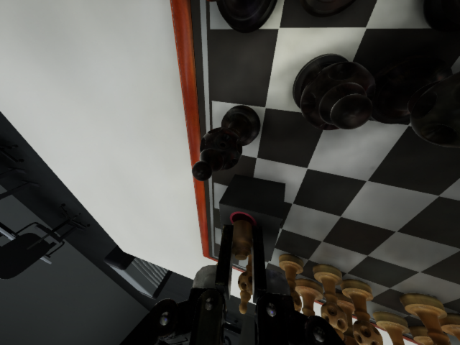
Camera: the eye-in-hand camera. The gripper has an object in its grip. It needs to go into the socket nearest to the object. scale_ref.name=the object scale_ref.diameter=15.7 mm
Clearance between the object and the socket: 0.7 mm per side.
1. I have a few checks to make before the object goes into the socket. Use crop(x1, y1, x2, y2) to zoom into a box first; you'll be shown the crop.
crop(180, 190, 280, 290)
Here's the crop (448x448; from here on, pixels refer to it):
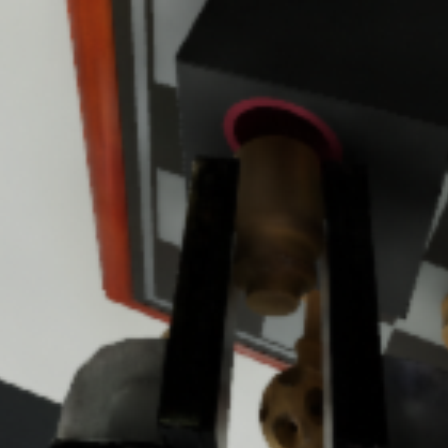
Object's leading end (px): [276, 160]
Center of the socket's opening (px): [281, 142]
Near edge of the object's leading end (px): [285, 133]
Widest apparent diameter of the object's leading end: 86 px
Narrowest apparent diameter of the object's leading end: 53 px
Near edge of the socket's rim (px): [291, 111]
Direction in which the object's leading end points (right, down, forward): [0.09, -0.57, 0.81]
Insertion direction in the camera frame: [0.33, -0.54, 0.77]
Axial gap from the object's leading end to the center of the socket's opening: 0.0020 m
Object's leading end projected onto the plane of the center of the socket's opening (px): [280, 150]
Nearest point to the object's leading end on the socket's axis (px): [278, 152]
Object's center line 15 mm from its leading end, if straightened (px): [249, 241]
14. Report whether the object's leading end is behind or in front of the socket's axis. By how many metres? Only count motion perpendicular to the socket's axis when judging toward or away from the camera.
0.0023 m behind
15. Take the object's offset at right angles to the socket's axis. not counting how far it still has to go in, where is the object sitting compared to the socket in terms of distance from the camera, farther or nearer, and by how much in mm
farther, 2.3 mm
